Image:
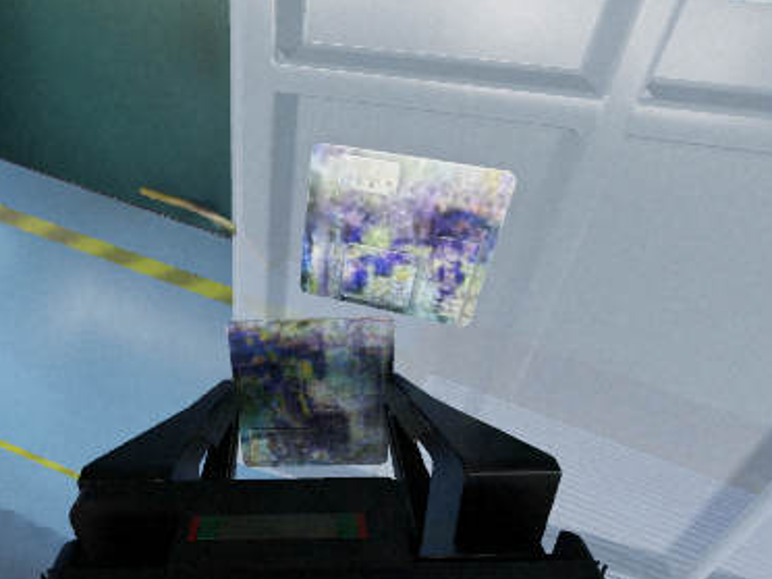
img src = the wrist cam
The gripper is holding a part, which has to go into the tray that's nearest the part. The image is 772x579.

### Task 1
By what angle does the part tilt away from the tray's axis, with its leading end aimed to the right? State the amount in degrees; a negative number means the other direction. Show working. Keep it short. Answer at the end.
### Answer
Leading end at (313, 397)
10 mm back along its center line: (313, 414)
If it were straight, that would be at (305, 415)
The difference has a component of 7.1 px to the right
At about 2.83 px/mm, that's 7.1 / 2.83 = 2.5 mm
Its tail end leans asin(2.5 / 10) = 14° that way, so its leading end points to the left
Answer: -14
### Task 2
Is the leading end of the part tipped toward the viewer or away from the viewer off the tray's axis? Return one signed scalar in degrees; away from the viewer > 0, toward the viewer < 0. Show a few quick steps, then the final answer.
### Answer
Leading end at (313, 397)
10 mm back along its center line: (313, 414)
If it were straight, that would be at (305, 415)
The difference has a component of 3.0 px toward the viewer
At about 2.0 px/mm, that's 3.0 / 2.0 = 1.5 mm
Its tail end leans asin(1.5 / 10) = 9° that way, so its leading end points away from the viewer
Answer: +9
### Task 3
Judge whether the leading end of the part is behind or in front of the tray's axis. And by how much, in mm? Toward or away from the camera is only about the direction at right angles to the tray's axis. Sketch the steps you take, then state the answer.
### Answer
Leading end at (313, 397), tray at (373, 351)
Gap along the axis ≈ 17.7 mm
Pushed straight in, it lands at (324, 369)
Its miss has a component of 33.8 px away from the viewer
Scale that way ≈ 2.03 px/mm
Offset = 33.8 / 2.03 = 16.7 mm
Answer: behind, 16.7 mm
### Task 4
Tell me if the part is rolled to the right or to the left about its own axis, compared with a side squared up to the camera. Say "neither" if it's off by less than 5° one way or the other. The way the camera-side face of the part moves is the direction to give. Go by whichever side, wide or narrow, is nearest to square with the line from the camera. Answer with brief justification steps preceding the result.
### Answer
Across its leading end, its midline runs from (235, 399) to (391, 395)
Square to the camera, that would run from (235, 399) to (391, 396)
So it's rolled about 0°
Answer: neither
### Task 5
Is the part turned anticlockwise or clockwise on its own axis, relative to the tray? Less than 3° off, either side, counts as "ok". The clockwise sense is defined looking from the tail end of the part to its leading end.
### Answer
anticlockwise
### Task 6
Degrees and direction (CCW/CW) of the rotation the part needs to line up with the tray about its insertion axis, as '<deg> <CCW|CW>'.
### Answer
7 CW
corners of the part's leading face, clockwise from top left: (226, 320), (396, 316), (387, 463), (243, 465)
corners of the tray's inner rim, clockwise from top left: (272, 89), (591, 128), (439, 521), (259, 467)
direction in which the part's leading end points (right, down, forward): [0.02, -0.47, 0.88]
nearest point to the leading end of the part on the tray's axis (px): (365, 379)
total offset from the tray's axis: 22.6 mm
